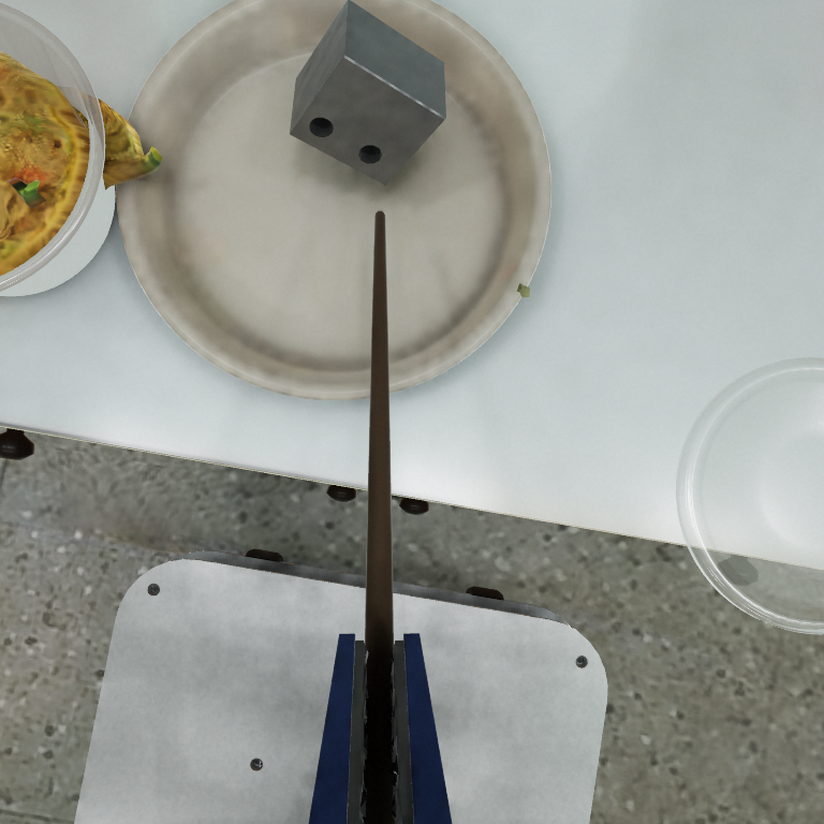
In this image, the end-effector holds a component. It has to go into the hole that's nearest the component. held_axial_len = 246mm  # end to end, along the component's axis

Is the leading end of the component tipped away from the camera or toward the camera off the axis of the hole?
Away
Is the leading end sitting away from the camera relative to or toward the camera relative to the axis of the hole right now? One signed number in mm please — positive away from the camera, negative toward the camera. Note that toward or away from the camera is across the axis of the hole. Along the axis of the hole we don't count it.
0.3
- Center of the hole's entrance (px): (370, 154)
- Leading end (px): (380, 213)
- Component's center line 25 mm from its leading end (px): (380, 255)
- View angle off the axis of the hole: 40.8°
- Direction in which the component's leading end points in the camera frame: [-0.02, -0.79, 0.61]
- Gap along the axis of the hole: 32.5 mm
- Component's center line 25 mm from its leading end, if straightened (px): (378, 261)
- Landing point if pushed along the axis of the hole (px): (381, 155)
